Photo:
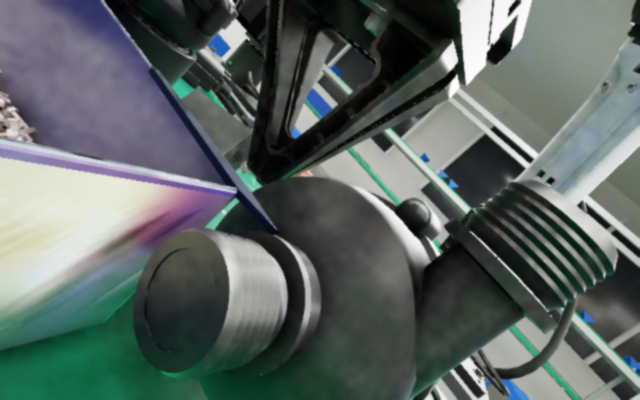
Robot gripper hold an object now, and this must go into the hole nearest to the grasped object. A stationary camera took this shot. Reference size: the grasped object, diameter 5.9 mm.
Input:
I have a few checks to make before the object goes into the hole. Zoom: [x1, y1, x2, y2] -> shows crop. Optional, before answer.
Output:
[180, 110, 280, 210]
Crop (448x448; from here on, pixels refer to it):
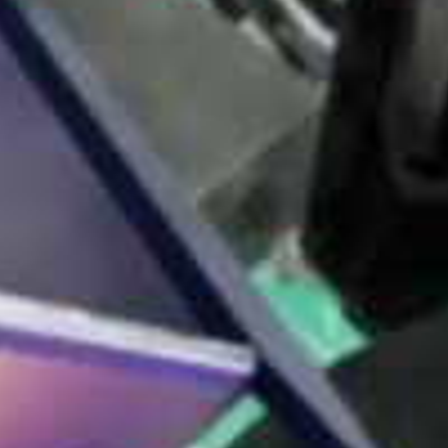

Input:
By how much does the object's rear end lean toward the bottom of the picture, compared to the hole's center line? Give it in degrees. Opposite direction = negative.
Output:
-3
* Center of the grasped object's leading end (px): (281, 244)
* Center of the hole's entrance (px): (261, 205)
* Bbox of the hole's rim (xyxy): [233, 174, 288, 236]
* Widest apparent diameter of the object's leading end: 66 px
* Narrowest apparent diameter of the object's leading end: 28 px
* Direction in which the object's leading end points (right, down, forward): [-0.80, -0.57, 0.19]
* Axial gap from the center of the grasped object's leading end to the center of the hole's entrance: 4 mm
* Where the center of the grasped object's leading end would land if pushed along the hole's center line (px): (251, 220)
